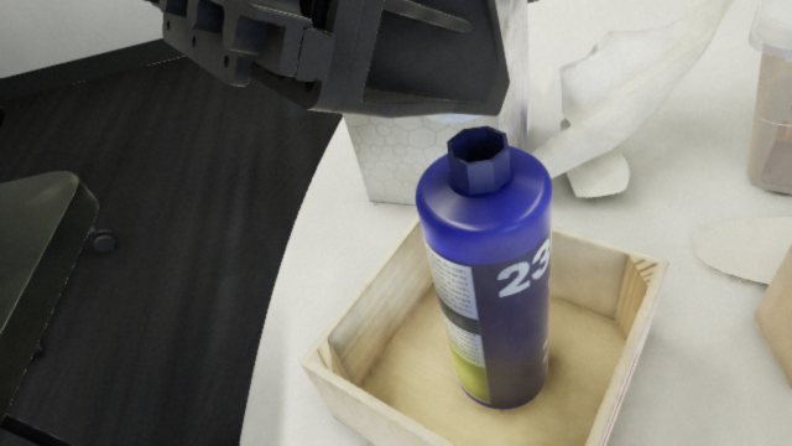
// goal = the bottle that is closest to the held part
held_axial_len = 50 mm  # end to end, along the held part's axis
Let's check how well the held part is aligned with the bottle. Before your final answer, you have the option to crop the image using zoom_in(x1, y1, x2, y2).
zoom_in(350, 60, 520, 230)
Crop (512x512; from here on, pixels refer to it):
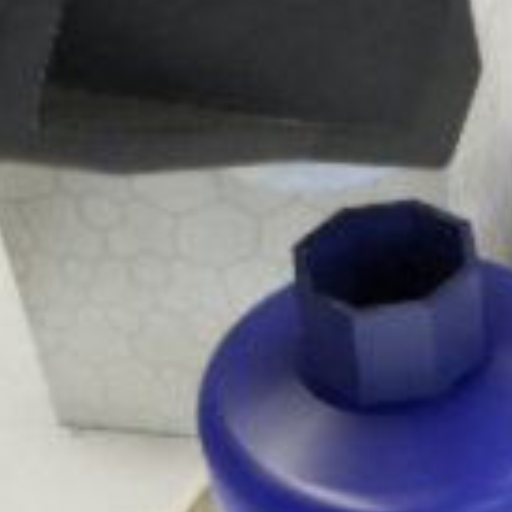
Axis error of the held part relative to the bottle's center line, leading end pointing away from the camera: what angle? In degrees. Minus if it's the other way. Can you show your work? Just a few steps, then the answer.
If it were straight, the held part would be seen about 58° from end-on
It's seen about 60° from end-on
Its upper end leans 60 - 58 = 2° further from the camera, so its leading end points nearer to the camera
So: -2
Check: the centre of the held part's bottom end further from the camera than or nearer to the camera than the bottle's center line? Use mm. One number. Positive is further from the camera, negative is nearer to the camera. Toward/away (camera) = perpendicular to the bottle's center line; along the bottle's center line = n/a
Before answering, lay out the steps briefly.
Leading end at (331, 126), bottle at (383, 255)
Gap along the axis ≈ 9.3 mm
Pushed straight on, it lands at (338, 192)
Its miss has a component of 68.4 px further from the camera
Scale that way ≈ 5.01 px/mm
Offset = 68.4 / 5.01 = 13.7 mm
So: +13.7
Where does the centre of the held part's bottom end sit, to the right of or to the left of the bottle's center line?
Left
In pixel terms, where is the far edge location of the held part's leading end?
(326, 68)
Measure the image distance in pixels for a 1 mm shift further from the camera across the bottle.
5.3
